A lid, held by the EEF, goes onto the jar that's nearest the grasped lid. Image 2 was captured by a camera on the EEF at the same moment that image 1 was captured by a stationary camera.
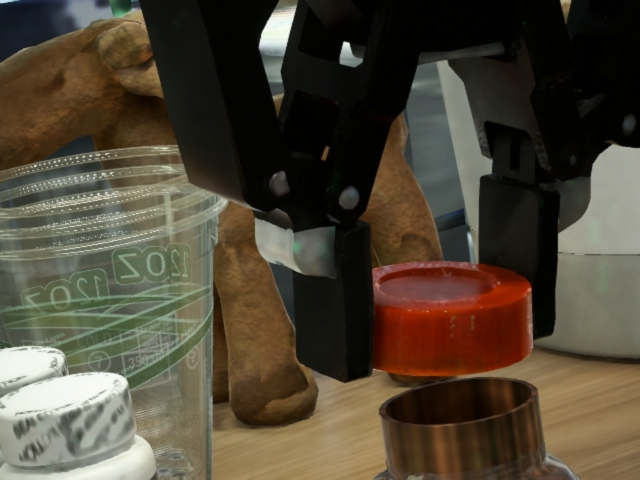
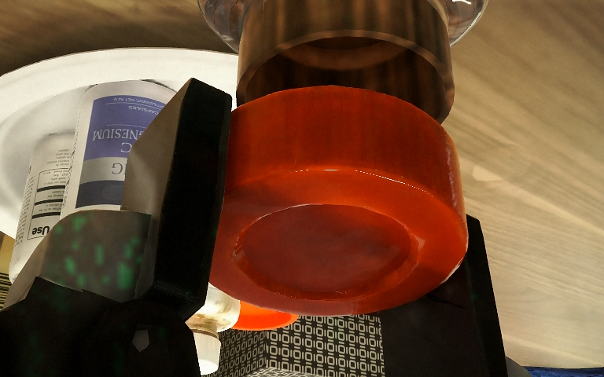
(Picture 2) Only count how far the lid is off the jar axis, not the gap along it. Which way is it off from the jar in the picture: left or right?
Left

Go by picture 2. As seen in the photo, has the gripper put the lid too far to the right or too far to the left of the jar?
It has put it too far to the left.

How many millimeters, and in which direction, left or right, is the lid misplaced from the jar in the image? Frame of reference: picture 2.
3.3 mm, left

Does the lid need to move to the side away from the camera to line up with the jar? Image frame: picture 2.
No

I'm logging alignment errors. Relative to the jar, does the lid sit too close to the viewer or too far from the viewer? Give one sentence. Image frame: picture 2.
It sits too far from the viewer.

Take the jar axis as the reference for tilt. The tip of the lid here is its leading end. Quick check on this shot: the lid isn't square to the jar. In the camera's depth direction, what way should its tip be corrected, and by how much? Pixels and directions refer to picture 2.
Toward the camera, 7°

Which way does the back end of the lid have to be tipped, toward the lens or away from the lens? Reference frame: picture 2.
Away from the lens

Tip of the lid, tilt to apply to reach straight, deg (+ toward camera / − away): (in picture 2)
7°
